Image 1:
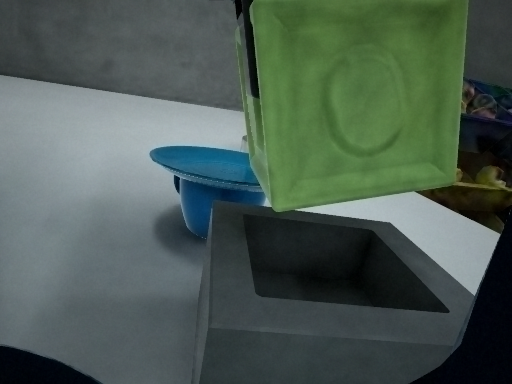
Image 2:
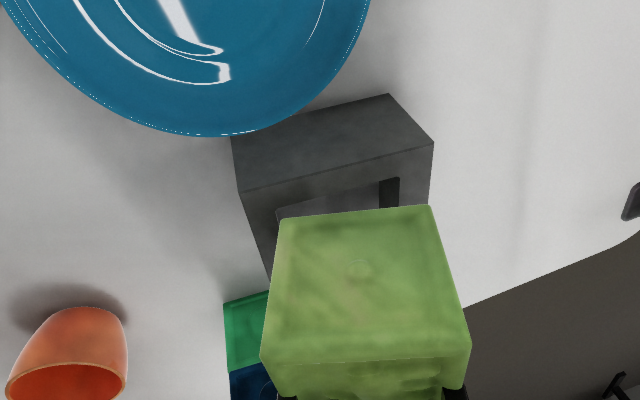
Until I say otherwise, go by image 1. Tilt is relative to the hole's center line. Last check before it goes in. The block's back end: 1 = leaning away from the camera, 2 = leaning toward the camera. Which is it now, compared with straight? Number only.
2
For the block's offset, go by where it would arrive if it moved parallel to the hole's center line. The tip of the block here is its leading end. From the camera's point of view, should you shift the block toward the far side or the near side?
The near side
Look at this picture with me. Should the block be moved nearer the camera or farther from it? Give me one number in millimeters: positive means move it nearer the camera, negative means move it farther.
+11 mm
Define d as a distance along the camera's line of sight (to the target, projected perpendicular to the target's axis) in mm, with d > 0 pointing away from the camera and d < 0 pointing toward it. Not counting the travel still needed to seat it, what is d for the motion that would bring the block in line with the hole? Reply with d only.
-11
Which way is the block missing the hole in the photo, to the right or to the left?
It's missing it to the left.
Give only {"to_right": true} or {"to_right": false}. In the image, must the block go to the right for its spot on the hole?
{"to_right": true}
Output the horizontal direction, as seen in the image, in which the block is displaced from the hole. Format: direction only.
left
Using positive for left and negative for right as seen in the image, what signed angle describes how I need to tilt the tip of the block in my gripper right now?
15°
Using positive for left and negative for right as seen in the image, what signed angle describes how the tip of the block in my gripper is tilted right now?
-15°
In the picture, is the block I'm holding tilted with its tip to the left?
No
